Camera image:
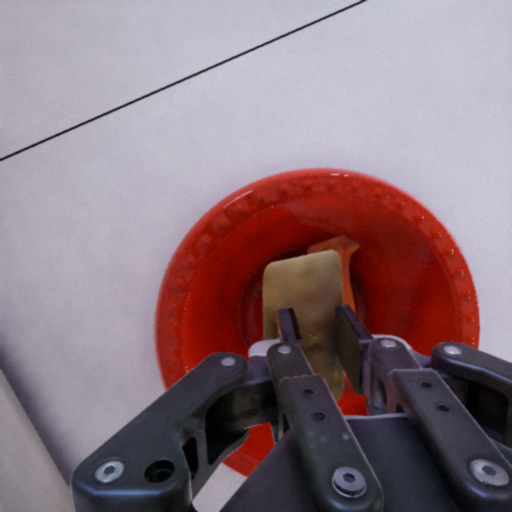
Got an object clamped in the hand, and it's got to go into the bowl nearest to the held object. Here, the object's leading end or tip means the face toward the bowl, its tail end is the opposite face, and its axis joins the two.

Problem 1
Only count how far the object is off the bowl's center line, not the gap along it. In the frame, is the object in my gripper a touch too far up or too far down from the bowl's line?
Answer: up
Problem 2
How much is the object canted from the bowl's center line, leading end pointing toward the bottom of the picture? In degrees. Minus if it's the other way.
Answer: -1
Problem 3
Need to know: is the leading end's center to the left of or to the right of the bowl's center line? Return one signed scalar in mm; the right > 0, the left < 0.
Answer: -9.6
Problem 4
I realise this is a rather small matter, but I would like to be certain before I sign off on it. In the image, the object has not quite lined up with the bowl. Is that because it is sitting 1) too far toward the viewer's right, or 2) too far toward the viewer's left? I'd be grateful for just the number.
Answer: 2
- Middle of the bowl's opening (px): (323, 335)
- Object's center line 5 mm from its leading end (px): (305, 330)
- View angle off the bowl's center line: 21°
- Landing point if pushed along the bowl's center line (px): (302, 326)
